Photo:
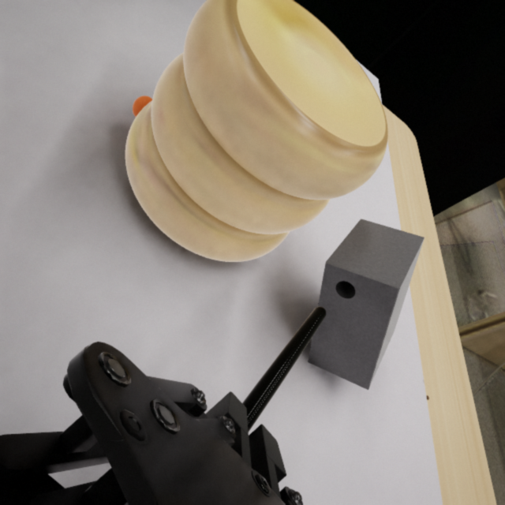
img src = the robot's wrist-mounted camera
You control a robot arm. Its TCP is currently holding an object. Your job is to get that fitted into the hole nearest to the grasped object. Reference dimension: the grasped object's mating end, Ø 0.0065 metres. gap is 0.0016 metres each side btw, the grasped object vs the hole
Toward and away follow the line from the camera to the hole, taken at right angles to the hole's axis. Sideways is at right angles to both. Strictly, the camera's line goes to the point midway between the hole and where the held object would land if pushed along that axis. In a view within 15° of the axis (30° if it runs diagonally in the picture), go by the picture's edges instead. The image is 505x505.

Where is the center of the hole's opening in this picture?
[345, 289]
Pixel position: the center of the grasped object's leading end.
[322, 309]
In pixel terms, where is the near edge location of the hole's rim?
[350, 283]
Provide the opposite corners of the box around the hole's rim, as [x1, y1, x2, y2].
[335, 281, 355, 298]
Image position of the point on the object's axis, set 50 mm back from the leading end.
[265, 389]
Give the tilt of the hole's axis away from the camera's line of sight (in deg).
38°
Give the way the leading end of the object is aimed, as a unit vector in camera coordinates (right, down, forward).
[0.51, -0.44, 0.74]
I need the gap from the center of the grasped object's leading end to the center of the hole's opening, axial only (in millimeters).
25.0 mm
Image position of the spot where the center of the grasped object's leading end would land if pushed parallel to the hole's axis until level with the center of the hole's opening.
[342, 280]
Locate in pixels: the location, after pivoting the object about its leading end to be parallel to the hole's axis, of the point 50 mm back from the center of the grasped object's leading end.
[265, 390]
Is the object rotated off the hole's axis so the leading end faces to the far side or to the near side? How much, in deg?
0°
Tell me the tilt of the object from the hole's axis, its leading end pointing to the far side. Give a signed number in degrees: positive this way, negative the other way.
0
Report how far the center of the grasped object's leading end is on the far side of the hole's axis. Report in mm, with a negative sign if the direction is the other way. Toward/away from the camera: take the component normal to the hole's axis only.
-3.8
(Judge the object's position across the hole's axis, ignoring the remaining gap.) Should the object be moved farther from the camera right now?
Yes
